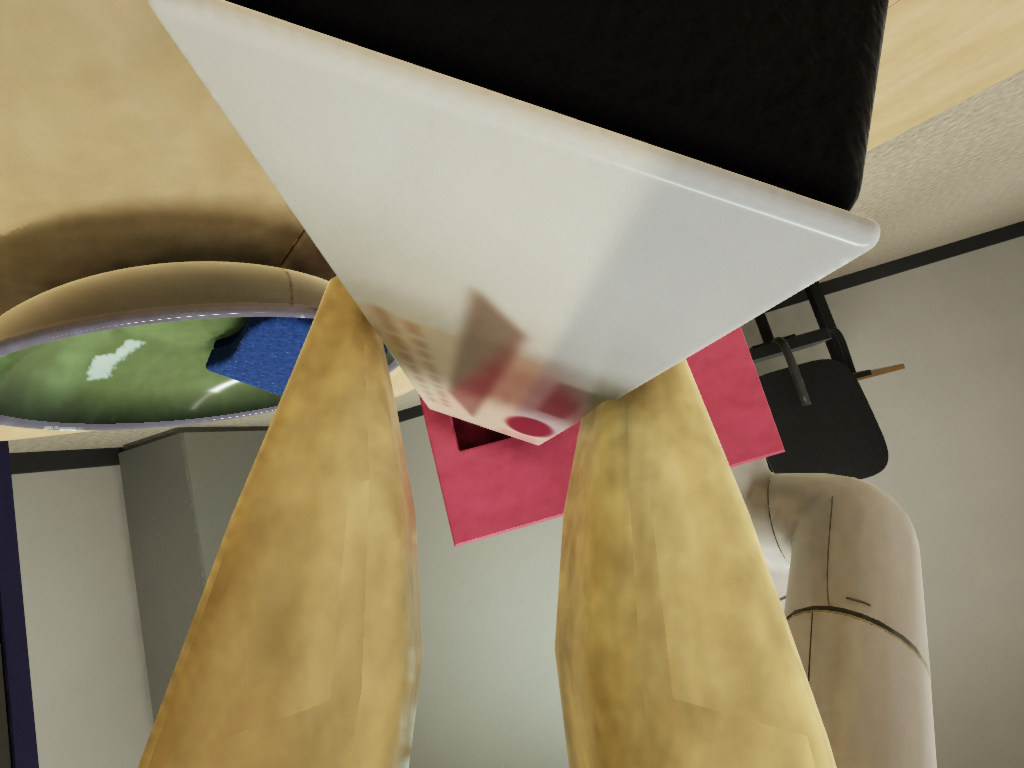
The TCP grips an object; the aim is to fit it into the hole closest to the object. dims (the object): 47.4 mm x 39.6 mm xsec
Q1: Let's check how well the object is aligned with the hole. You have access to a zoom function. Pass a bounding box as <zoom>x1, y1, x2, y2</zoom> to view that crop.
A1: <zoom>250, 0, 830, 580</zoom>
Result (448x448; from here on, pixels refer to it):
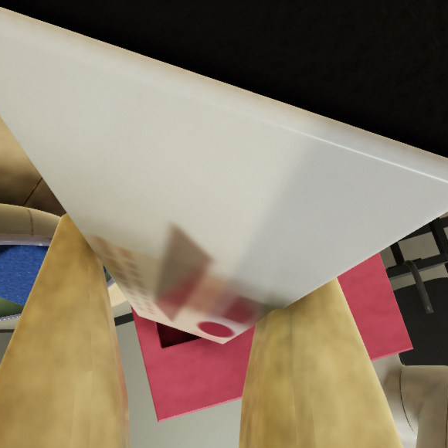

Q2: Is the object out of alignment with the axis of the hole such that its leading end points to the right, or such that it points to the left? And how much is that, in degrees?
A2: 0.6° left

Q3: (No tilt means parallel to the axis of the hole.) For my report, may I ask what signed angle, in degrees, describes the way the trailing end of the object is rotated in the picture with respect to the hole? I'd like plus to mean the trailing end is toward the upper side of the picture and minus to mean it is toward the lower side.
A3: +3.3°

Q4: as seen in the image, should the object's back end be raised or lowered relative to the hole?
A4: it should be lowered.

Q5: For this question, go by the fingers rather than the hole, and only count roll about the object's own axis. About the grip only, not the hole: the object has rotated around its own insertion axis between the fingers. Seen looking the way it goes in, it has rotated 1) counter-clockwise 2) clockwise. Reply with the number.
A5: 2

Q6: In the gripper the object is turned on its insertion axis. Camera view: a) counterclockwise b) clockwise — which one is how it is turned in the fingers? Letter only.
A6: b

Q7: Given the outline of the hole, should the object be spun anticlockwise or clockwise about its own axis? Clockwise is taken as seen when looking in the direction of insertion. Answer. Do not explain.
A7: anticlockwise

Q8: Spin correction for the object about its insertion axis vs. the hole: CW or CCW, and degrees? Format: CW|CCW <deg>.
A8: CCW 33.3
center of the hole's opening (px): (197, 297)
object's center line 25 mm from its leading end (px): (194, 283)
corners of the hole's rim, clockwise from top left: (141, 270), (231, 248), (253, 324), (161, 348)
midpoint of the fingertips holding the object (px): (186, 231)
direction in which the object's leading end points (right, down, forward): [-0.07, 0.22, 0.97]
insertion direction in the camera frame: [-0.07, 0.16, 0.98]

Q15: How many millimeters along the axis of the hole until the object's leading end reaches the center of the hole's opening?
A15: Unclear from nearly end-on: about 0 to 7 mm. A look from the side would settle it.
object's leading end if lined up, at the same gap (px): (197, 296)
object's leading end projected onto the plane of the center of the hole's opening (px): (192, 297)
